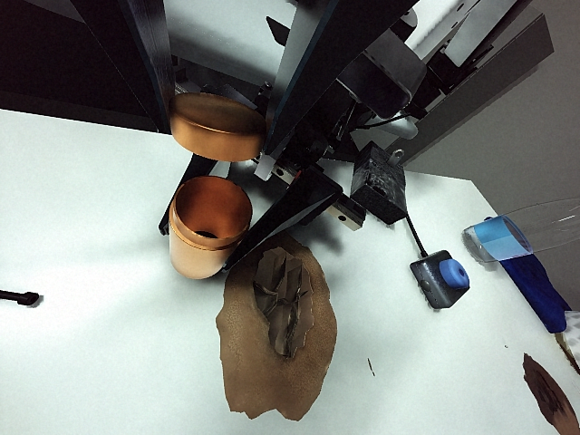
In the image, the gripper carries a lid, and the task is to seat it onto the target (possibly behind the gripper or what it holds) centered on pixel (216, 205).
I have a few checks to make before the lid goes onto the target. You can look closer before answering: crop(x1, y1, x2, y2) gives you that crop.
crop(120, 20, 360, 260)
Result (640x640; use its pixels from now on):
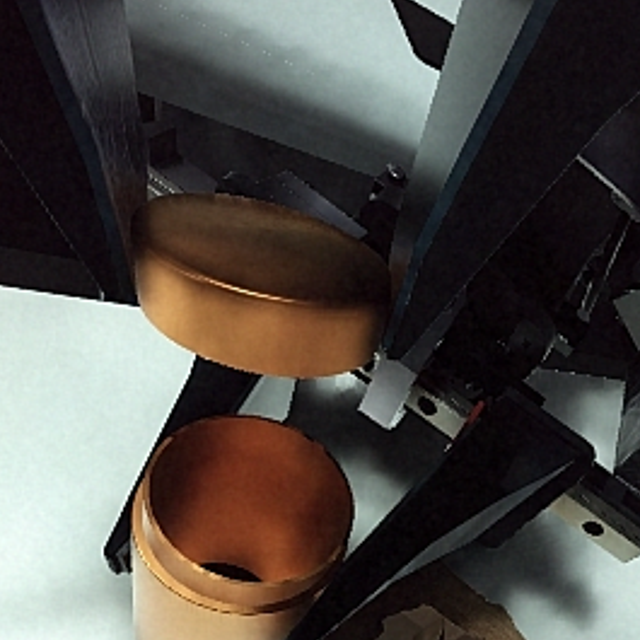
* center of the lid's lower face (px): [269, 314]
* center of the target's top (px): [258, 494]
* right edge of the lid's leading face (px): [380, 342]
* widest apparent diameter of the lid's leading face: 247 px
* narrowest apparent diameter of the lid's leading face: 107 px
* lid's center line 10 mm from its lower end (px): [274, 244]
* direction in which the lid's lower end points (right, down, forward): [-0.31, 0.67, 0.67]
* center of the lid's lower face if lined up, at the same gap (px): [278, 435]
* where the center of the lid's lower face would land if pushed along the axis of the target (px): [252, 383]
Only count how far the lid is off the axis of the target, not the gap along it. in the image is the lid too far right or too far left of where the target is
too far left
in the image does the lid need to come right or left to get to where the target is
right
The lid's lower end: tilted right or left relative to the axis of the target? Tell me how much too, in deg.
9 deg right
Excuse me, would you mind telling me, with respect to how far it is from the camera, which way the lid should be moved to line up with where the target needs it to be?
Nearer the camera
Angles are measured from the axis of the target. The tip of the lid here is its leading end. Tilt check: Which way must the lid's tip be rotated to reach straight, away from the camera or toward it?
The tip must be rotated 13° away from the camera.
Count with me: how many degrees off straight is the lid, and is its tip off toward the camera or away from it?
13 degrees, toward the camera.
